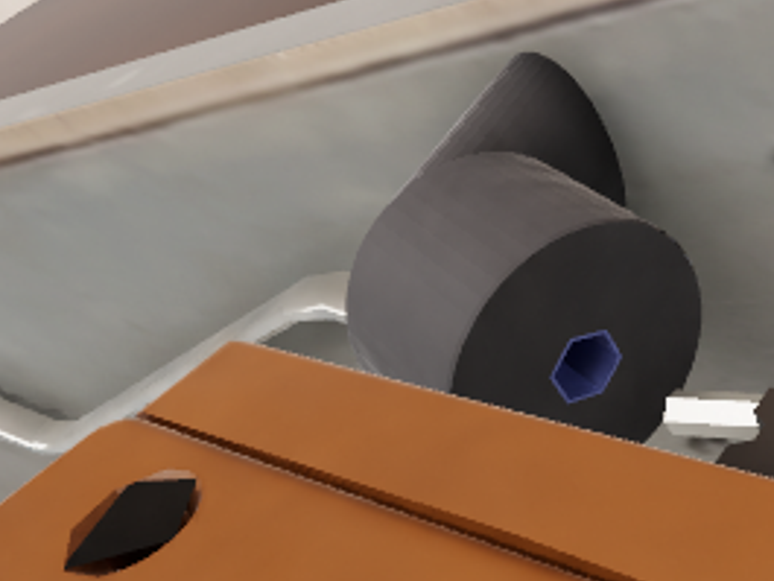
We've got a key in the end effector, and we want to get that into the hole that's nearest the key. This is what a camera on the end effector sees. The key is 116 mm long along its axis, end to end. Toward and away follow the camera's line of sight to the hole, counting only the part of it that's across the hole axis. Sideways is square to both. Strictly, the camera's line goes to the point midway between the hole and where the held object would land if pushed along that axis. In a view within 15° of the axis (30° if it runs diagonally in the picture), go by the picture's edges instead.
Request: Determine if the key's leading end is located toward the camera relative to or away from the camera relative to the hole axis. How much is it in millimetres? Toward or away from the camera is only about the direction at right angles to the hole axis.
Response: away, 8.2 mm

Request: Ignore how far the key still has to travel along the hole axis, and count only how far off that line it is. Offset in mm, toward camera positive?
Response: -8.2 mm

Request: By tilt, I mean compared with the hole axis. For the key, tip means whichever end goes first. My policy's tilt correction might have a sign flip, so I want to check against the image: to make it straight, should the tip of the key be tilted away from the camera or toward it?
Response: The tip should be tilted away from the camera.

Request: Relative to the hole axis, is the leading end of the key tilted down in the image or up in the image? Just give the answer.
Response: down

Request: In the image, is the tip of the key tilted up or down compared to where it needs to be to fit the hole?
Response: down

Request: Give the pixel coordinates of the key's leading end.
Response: (674, 412)

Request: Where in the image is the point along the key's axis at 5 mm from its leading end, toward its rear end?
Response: (702, 413)

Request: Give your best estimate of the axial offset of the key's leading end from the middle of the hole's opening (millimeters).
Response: 13.2 mm

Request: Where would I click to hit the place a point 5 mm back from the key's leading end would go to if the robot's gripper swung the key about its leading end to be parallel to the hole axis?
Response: (694, 426)

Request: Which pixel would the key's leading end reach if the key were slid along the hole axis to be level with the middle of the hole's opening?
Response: (623, 375)

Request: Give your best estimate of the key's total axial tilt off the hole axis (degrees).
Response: 30.2°
